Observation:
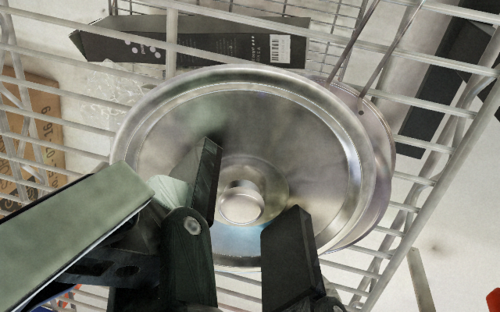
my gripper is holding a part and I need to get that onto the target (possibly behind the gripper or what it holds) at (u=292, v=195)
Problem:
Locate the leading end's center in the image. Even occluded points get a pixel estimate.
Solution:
(242, 186)
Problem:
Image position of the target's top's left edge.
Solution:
(206, 173)
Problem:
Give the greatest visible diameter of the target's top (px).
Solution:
183 px
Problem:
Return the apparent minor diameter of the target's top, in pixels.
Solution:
140 px
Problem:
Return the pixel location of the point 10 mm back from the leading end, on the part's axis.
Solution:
(241, 203)
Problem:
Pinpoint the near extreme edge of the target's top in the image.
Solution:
(316, 117)
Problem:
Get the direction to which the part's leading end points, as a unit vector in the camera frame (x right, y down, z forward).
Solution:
[0.03, -0.57, 0.82]
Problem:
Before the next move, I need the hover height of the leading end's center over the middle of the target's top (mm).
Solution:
25.0 mm
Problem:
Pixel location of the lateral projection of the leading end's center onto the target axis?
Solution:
(286, 233)
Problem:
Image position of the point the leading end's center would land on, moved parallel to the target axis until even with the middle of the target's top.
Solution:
(254, 152)
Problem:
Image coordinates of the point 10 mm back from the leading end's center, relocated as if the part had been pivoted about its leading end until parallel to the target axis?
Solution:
(236, 202)
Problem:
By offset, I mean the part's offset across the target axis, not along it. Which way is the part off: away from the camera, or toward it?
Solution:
toward
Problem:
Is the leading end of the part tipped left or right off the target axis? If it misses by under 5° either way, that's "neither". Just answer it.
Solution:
left
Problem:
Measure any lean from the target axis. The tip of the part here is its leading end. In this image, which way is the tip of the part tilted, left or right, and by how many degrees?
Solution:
Left, 10 degrees
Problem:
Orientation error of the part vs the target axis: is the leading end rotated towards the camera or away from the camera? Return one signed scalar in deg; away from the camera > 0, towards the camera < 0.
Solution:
0
